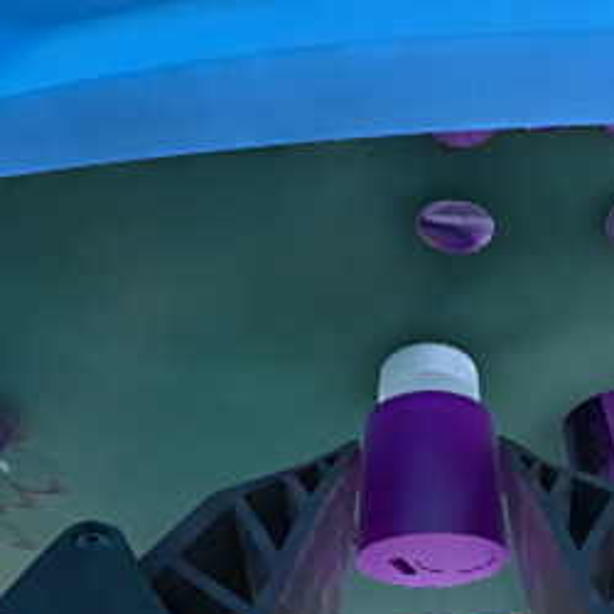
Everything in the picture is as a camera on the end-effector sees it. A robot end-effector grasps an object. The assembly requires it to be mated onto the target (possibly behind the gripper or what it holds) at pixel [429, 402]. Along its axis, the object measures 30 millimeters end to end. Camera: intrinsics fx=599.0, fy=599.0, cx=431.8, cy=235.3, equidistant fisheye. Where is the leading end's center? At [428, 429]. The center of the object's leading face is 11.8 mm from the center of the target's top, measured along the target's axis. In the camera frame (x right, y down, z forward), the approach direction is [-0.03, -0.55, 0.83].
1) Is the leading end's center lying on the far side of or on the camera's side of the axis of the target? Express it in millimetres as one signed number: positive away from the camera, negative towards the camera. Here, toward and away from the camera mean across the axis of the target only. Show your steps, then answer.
Leading end at [428, 429], target at [429, 402]
Gap along the axis ≈ 11.8 mm
Pushed straight on, it lands at [427, 387]
Its miss has a component of 15.0 px towards the camera
Scale that way ≈ 2.91 px/mm
Offset = 15.0 / 2.91 = 5.2 mm
Final answer: -5.2
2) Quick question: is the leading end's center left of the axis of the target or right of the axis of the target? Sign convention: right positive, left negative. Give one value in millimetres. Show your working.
Leading end at [428, 429], target at [429, 402]
Gap along the axis ≈ 11.8 mm
Pushed straight on, it lands at [427, 387]
Its miss has a component of 1.6 px left
Scale that way ≈ 4.47 px/mm
Offset = 1.6 / 4.47 = 0.4 mm
Final answer: -0.4
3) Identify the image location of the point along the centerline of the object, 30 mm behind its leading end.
[432, 563]
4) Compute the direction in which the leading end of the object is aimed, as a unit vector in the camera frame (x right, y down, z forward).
[-0.03, -0.61, 0.79]
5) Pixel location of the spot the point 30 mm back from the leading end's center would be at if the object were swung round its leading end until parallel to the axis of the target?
[432, 558]
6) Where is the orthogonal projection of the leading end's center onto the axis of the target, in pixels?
[430, 443]
